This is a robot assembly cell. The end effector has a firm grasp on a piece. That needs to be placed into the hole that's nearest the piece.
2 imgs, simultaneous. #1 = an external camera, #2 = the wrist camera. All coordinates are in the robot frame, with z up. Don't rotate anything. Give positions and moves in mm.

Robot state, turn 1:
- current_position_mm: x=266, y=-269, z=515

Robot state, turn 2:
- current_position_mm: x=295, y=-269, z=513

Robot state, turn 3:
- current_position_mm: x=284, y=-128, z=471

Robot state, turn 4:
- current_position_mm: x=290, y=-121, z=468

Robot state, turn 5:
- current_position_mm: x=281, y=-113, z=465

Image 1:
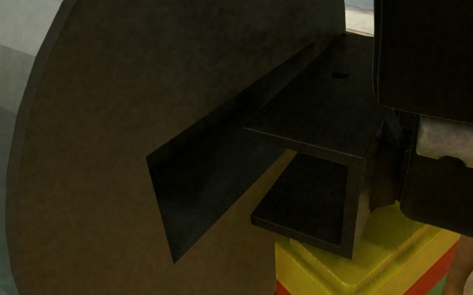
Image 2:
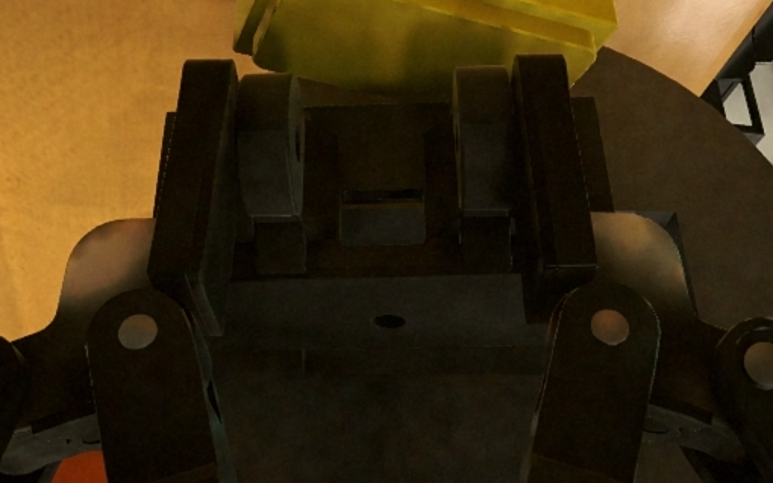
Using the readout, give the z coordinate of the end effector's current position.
465 mm
